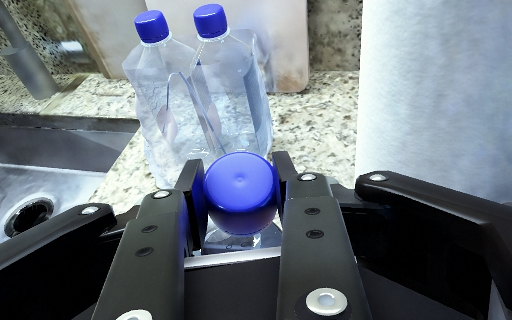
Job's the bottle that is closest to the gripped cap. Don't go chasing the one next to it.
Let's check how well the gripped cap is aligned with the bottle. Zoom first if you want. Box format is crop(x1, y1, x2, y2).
crop(140, 120, 320, 300)
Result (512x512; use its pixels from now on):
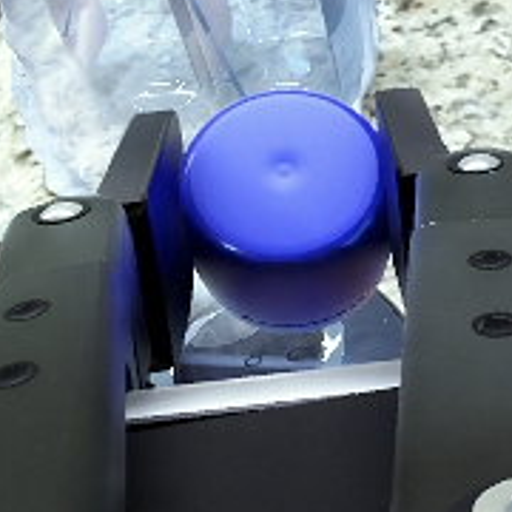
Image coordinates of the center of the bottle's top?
(219, 281)
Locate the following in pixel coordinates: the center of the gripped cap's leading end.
(293, 245)
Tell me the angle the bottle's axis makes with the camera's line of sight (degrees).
38
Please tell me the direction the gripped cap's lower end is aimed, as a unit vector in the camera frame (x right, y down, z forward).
[0.03, 0.57, 0.82]
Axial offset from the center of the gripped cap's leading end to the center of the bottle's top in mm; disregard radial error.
5.3 mm
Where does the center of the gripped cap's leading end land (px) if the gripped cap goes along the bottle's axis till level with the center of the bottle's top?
(300, 265)
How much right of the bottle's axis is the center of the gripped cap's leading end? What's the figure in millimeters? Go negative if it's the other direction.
12.5
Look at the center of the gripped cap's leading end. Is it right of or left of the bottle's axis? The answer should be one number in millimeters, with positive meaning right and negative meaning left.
12.5
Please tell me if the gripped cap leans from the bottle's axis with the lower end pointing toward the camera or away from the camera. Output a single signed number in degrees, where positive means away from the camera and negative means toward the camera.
12
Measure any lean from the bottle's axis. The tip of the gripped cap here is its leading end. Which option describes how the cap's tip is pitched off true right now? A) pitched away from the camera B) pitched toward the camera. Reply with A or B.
A
